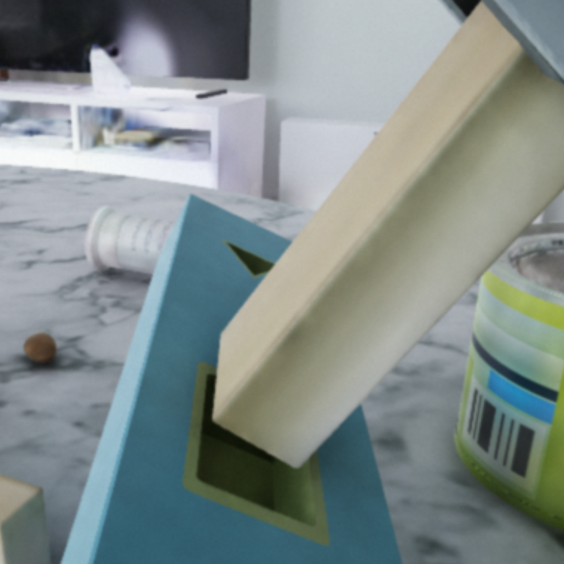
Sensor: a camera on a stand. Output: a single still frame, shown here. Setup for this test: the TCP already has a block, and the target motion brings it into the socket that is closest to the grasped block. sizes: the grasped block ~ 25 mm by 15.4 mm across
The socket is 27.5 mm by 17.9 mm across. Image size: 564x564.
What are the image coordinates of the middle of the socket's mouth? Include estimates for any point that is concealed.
(256, 442)
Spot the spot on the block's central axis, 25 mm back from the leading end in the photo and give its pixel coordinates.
(354, 281)
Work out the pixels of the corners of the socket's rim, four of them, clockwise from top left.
(207, 372), (303, 413), (316, 528), (195, 479)
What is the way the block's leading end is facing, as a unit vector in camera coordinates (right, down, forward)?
[-0.55, 0.72, 0.42]
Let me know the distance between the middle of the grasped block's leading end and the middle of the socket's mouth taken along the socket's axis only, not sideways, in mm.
2.0
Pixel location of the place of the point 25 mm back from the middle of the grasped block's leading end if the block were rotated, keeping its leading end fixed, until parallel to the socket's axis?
(332, 266)
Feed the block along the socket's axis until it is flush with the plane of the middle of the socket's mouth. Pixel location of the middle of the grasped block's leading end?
(249, 407)
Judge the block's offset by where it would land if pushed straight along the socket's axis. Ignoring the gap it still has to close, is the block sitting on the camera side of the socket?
No
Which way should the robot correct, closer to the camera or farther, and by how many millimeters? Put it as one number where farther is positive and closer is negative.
-8.0 mm
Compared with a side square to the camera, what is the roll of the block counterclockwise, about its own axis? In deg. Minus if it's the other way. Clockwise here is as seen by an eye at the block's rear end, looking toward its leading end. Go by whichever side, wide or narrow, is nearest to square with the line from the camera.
22
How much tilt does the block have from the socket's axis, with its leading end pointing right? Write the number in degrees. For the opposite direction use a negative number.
-9
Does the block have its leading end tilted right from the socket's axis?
no
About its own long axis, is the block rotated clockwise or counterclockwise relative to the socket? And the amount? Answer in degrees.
1 degree counterclockwise
